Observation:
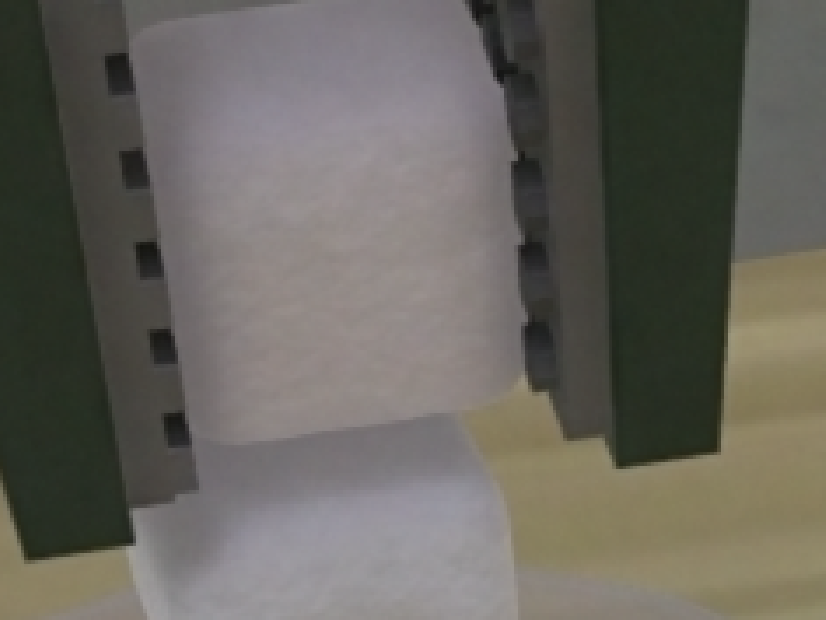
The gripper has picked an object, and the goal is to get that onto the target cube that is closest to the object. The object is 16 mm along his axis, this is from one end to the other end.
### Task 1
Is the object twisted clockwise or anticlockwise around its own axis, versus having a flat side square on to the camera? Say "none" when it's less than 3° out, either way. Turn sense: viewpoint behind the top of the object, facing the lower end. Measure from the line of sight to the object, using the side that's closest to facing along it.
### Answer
anticlockwise

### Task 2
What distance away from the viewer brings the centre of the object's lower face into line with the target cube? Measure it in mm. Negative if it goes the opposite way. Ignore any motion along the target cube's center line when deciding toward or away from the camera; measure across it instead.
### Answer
-0.8

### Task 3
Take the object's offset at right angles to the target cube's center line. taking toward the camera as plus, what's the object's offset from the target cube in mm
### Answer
-0.8 mm

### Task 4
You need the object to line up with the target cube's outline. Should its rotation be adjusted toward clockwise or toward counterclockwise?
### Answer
It should be adjusted toward counterclockwise.

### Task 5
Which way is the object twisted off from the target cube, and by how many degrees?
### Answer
Clockwise, 5°
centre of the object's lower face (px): (343, 370)
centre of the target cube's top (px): (301, 434)
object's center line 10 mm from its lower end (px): (321, 180)
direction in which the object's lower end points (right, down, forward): [0.01, 0.74, 0.67]
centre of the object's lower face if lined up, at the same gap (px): (295, 386)
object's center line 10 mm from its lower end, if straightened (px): (322, 178)
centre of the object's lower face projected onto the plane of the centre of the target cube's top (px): (348, 419)
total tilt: 1°
